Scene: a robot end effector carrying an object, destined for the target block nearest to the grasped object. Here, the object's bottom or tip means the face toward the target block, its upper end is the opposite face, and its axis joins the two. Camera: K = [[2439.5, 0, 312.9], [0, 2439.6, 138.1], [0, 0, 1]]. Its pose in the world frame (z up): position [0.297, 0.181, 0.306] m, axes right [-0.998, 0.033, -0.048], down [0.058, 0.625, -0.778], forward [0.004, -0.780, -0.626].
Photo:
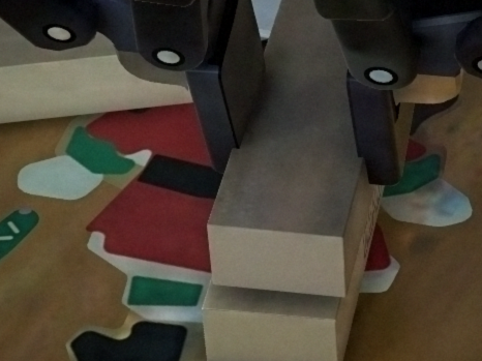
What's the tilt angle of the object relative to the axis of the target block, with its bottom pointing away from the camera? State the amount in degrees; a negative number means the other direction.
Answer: 1

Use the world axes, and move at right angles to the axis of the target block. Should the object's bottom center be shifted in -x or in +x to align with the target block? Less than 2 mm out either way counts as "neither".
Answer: +x

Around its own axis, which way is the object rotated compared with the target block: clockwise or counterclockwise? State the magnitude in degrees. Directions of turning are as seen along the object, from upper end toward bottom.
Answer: Clockwise, 1°

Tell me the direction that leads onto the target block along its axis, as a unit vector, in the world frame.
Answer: [0.00, 0.00, -1.00]

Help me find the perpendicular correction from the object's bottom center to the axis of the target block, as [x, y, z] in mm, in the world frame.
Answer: [2.7, 2.7, 0.0]

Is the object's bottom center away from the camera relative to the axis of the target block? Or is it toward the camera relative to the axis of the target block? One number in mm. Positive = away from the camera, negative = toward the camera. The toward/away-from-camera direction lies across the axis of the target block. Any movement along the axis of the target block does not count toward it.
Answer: 2.7

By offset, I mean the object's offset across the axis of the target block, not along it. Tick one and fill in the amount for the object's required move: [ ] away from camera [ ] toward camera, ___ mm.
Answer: Toward camera, 2.7 mm

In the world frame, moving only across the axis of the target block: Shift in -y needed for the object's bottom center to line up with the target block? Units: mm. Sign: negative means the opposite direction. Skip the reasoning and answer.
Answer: -2.7

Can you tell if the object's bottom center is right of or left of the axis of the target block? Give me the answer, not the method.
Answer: Right

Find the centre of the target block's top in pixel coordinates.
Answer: (306, 177)

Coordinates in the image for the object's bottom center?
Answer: (319, 152)

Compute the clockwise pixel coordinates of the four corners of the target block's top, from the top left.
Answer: (279, 51), (401, 59), (336, 321), (198, 309)

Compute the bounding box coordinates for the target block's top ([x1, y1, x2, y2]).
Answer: [198, 51, 401, 321]

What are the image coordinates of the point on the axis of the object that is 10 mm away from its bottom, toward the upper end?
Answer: (316, 111)

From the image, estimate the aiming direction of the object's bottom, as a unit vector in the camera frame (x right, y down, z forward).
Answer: [0.05, 0.77, 0.64]

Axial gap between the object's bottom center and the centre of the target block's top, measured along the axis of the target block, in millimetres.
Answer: 3.6 mm

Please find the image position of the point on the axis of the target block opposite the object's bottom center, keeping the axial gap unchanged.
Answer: (305, 162)

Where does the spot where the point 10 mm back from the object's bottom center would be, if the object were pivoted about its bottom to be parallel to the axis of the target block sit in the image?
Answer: (316, 110)

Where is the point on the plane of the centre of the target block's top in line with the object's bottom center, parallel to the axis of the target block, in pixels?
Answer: (320, 167)
